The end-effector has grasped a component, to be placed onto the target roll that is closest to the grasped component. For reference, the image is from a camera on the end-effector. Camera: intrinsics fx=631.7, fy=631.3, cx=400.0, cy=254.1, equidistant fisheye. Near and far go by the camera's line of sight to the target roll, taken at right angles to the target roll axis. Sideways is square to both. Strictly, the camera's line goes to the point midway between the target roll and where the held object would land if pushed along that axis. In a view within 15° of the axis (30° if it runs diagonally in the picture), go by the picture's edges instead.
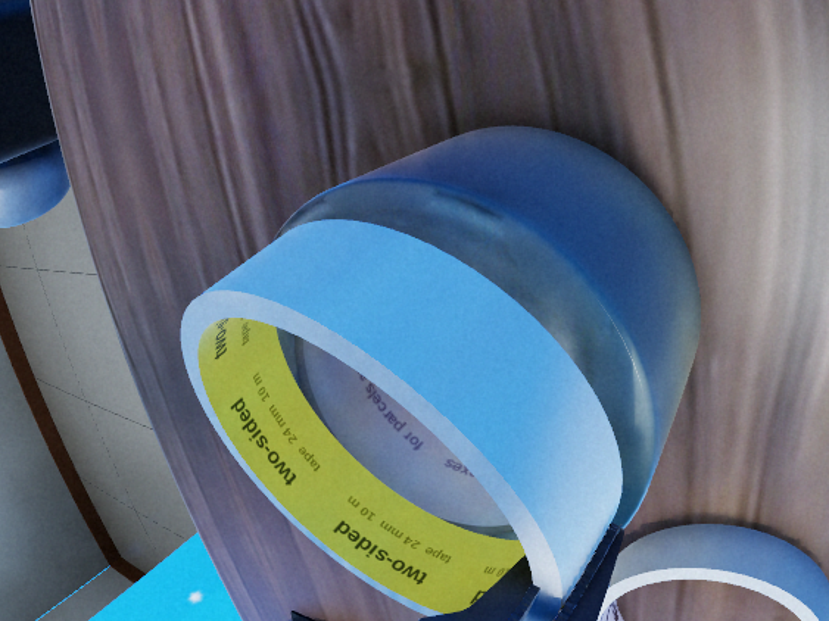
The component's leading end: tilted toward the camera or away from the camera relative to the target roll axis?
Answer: toward
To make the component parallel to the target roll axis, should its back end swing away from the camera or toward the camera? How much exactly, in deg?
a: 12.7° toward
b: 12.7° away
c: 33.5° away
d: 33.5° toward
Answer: a
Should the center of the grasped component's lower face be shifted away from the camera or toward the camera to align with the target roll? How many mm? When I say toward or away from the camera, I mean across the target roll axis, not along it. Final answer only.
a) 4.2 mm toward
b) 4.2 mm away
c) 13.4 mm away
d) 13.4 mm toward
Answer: c
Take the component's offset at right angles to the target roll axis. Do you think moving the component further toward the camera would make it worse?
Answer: Yes
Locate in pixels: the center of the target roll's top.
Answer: (421, 409)
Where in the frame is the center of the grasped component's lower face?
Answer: (415, 413)
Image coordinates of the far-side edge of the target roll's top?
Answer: (333, 495)
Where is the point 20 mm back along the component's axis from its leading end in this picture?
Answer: (357, 477)
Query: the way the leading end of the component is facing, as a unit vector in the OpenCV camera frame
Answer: [0.59, -0.51, 0.62]
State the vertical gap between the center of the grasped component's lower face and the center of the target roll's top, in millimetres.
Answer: 14.4 mm
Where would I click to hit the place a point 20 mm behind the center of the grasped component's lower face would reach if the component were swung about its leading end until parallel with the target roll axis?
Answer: (361, 466)
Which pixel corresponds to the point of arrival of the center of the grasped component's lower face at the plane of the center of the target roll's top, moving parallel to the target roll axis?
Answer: (448, 380)
